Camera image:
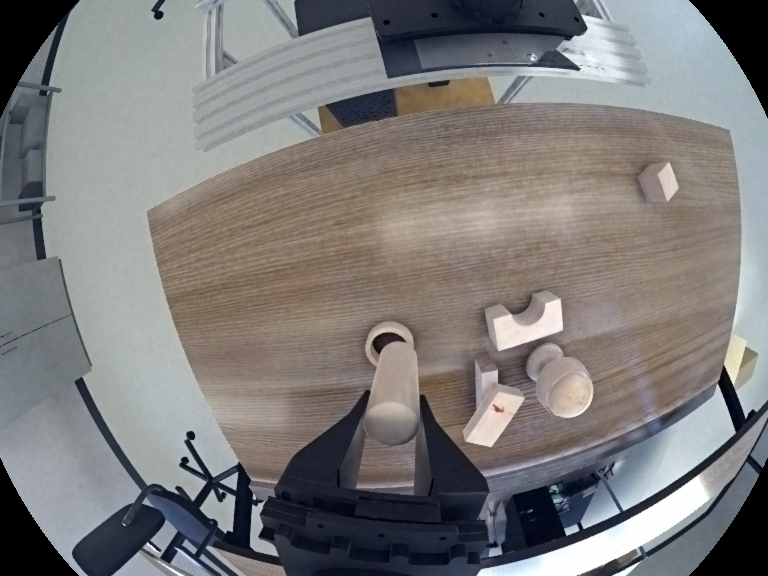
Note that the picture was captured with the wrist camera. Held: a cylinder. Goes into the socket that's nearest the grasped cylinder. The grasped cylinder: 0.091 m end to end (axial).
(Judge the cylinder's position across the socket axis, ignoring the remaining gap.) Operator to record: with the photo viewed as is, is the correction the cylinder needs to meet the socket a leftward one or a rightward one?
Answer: Leftward

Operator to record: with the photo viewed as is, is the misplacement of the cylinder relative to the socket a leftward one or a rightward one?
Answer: Rightward

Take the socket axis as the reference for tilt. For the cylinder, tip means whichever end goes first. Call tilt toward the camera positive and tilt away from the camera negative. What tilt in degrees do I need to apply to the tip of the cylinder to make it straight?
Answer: +5°
